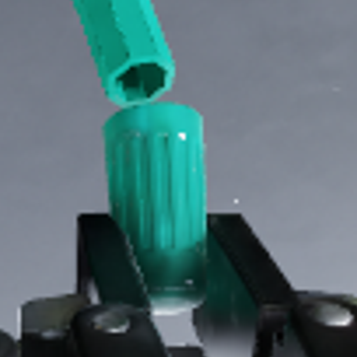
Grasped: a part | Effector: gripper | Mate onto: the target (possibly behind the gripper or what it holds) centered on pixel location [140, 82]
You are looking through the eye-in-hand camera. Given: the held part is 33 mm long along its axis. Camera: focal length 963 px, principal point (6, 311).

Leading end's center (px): (151, 124)
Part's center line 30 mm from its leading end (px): (162, 289)
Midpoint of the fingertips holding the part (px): (151, 270)
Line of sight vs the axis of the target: 50 degrees
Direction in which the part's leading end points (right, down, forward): [-0.02, -0.97, 0.25]
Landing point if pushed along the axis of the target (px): (138, 86)
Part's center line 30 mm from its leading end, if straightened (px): (201, 265)
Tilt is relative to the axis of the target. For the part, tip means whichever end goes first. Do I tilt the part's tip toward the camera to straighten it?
No.
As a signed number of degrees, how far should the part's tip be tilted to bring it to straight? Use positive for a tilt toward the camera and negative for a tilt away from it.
-12°
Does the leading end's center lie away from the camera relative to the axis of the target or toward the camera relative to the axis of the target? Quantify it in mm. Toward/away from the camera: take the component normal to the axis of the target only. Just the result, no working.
Away, 0.8 mm
